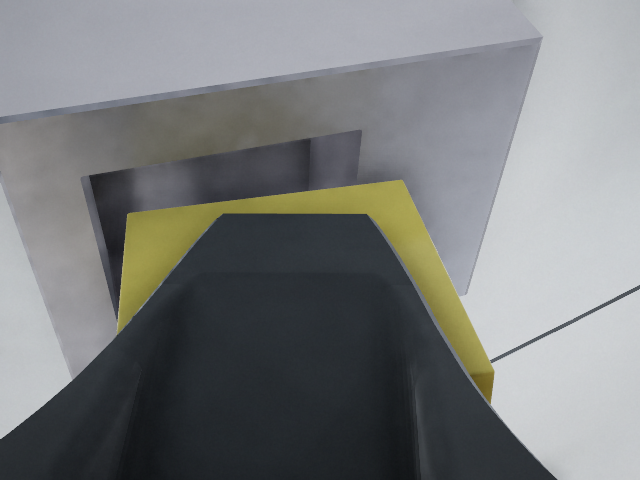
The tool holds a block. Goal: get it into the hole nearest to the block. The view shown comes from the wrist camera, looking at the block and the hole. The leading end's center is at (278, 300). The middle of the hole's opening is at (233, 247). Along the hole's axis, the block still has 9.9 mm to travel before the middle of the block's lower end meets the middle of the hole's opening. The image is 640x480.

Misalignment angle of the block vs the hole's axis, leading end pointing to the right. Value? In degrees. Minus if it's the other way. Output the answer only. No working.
+6

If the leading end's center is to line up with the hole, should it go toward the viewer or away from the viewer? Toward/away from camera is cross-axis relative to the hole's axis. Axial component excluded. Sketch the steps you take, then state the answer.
Leading end at (278, 300), hole at (233, 247)
Gap along the axis ≈ 9.9 mm
Pushed straight in, it lands at (262, 255)
Its miss has a component of 16.9 px away from the viewer
Scale that way ≈ 3.93 px/mm
Offset = 16.9 / 3.93 = 4.3 mm
=> toward

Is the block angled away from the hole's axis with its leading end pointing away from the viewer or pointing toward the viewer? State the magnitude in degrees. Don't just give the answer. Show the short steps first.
If it were straight, the block would be seen about 54° from end-on
It's seen about 40° from end-on
Its rear end leans 54 - 40 = 14° toward the viewer, so its leading end points away from the viewer
=> away, 14°

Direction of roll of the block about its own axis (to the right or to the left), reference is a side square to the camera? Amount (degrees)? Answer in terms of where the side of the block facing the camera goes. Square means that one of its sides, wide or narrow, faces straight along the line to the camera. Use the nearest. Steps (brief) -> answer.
Across its leading end, its midline runs from (151, 317) to (400, 283)
Square to the camera, that would run from (152, 323) to (400, 278)
So it's rolled about 3° to the right
=> right, 3°

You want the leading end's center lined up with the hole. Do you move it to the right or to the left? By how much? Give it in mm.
left, 4.2 mm

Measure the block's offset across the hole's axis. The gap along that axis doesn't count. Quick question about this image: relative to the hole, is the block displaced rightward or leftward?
It's displaced rightward.

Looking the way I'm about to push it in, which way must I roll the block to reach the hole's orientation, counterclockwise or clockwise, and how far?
Clockwise, 2°.

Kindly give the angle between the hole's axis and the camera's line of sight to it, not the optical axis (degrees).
49°

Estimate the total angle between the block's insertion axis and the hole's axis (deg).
15°
